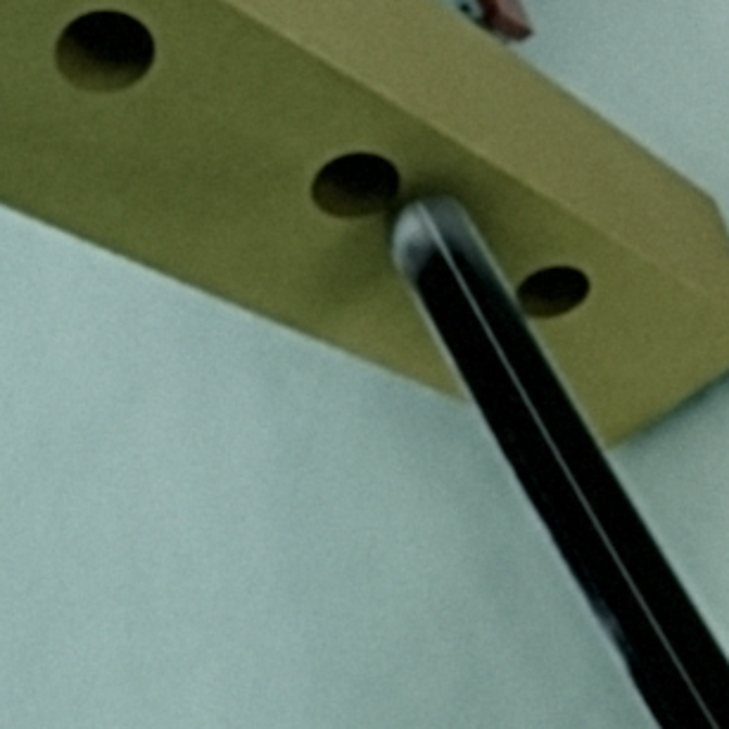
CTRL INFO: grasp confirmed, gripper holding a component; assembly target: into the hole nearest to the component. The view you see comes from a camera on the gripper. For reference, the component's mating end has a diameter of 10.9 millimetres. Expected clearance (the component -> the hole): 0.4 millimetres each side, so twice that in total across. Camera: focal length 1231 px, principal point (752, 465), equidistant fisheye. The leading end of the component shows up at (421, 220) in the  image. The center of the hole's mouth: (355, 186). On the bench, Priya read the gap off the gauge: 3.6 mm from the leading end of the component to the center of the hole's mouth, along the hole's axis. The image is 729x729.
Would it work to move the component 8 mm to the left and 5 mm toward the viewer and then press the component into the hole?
Not yet. Swing the component's tail end 13° to the left and 4° toward the viewer, pivoting on its leading end. Then make that move, and slide it straight in.

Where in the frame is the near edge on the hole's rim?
(348, 154)

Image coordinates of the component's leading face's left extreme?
(383, 235)

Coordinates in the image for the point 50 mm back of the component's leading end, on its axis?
(594, 526)

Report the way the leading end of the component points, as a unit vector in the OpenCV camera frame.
[-0.51, -0.78, 0.35]

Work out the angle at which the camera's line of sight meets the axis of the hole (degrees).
44°

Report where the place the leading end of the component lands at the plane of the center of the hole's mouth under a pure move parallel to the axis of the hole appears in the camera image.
(417, 201)

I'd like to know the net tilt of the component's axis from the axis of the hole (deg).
14°
